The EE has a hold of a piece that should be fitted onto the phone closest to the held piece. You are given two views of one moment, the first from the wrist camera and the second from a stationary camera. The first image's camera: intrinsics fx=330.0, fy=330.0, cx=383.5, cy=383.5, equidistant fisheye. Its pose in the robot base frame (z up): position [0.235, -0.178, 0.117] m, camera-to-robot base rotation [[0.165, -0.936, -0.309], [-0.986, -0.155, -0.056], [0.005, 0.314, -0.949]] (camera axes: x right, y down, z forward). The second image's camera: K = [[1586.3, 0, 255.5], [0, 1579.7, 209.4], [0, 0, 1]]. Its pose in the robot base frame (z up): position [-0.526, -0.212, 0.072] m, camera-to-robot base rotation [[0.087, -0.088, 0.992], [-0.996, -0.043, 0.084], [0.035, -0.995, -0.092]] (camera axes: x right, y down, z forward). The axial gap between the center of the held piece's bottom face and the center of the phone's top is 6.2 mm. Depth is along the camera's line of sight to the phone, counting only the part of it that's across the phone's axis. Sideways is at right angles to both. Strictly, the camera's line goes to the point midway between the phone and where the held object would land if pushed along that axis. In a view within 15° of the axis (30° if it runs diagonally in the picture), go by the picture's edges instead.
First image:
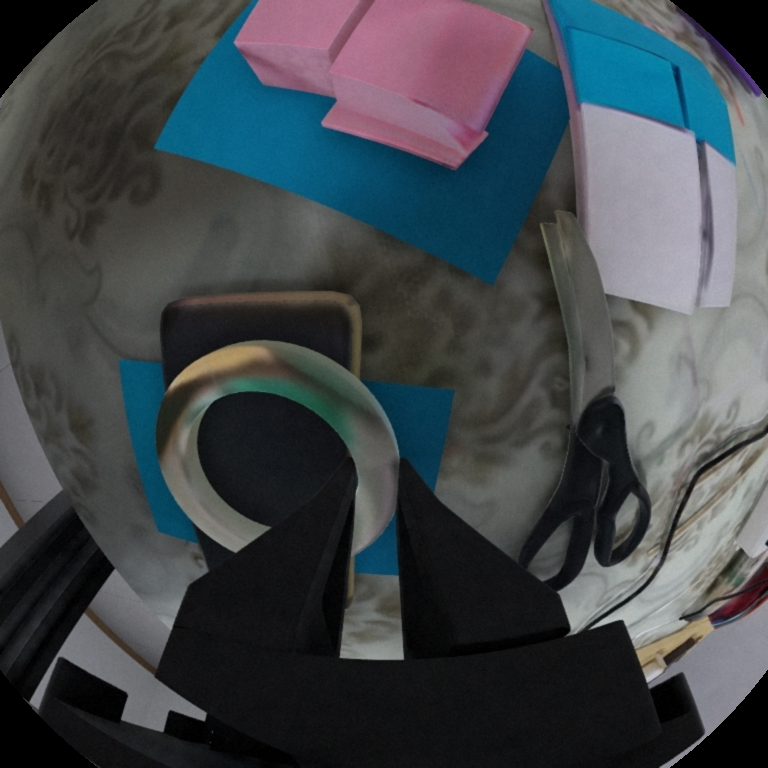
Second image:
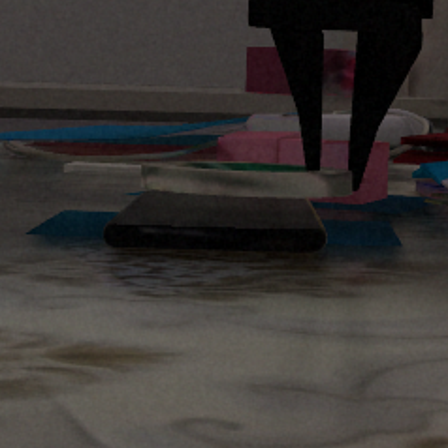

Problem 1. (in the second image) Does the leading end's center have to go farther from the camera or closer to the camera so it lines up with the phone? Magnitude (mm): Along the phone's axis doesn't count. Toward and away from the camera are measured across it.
closer, 21.9 mm

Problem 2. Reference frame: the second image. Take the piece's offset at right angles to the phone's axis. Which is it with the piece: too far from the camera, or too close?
Too far from the camera, 21.9 mm.

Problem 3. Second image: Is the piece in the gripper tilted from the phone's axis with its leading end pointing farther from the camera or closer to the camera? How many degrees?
closer, 1 degree
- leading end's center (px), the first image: (273, 465)
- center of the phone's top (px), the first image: (257, 497)
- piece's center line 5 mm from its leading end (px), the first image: (269, 472)
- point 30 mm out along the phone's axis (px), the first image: (232, 546)
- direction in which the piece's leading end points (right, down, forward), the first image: [-0.01, -0.30, 0.95]
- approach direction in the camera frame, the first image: [0.00, -0.31, 0.95]
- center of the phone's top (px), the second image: (219, 206)
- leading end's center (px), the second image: (246, 189)
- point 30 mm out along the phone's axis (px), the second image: (222, 136)
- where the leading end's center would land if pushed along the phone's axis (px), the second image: (245, 203)
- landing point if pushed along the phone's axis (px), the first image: (277, 457)
